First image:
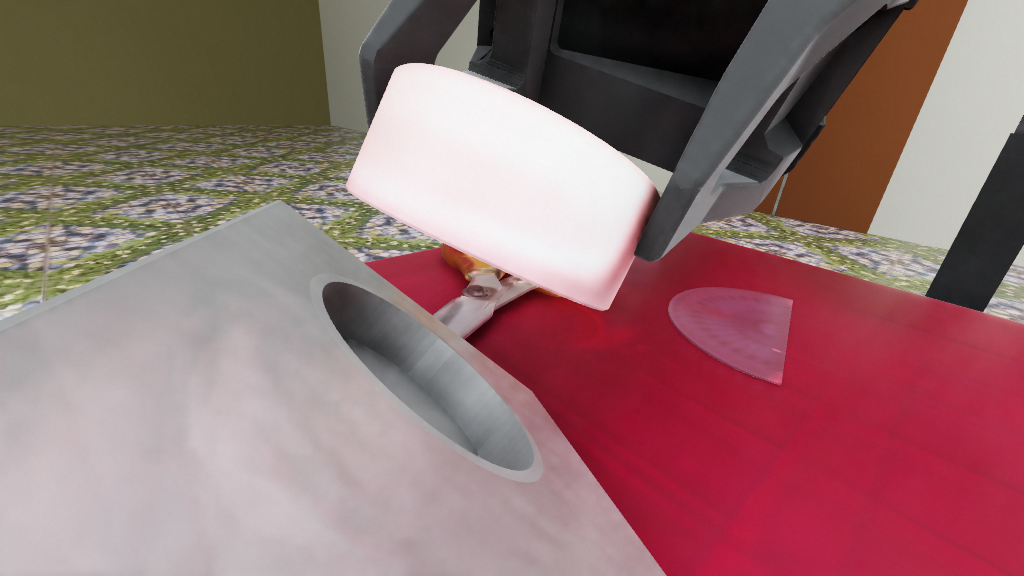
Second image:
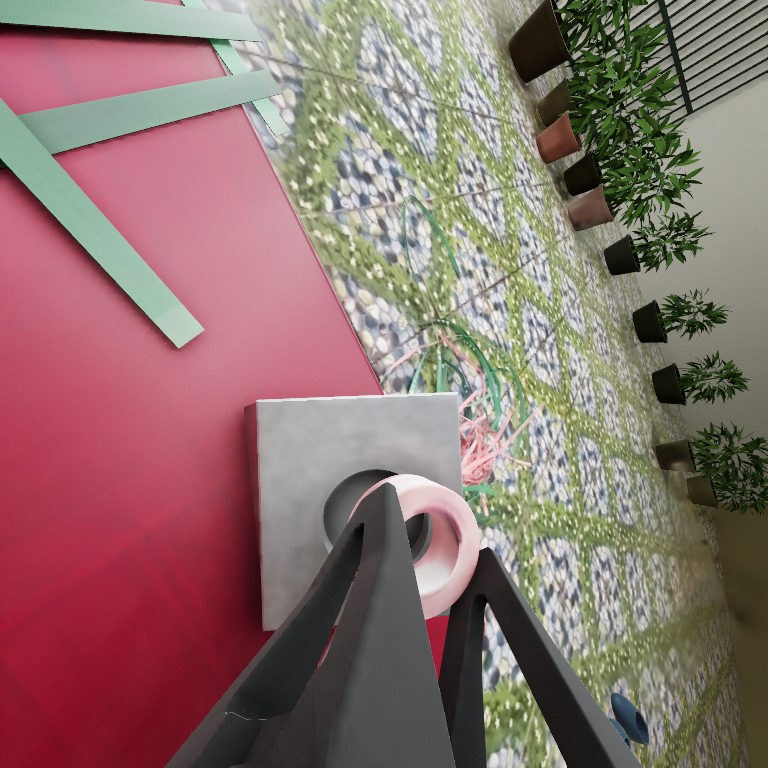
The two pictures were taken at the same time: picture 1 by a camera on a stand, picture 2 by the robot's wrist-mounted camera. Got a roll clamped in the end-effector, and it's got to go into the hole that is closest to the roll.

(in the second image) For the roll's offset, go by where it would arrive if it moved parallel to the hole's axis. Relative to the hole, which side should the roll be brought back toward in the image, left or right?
Left

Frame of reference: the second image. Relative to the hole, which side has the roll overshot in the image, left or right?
Right

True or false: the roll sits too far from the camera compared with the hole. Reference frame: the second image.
False

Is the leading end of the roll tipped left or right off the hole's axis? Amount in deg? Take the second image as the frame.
Left, 16.5°

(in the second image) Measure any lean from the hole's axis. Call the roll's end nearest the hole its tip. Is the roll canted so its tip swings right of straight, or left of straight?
Left

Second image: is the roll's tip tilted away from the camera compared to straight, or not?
no
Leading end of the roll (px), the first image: (481, 250)
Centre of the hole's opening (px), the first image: (435, 368)
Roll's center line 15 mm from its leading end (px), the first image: (521, 164)
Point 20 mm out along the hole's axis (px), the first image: (510, 283)
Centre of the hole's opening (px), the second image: (375, 523)
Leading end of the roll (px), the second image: (401, 533)
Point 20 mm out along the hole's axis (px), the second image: (378, 541)
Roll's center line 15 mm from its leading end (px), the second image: (419, 549)
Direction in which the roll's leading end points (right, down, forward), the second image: [-0.36, 0.03, 0.93]
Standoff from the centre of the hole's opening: 20.8 mm
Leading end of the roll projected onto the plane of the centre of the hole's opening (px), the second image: (396, 516)
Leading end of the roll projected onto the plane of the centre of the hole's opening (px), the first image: (396, 346)

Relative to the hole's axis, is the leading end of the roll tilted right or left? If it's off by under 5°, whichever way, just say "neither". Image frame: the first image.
Right

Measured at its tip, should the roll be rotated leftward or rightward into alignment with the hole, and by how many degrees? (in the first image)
Leftward, 16.2°
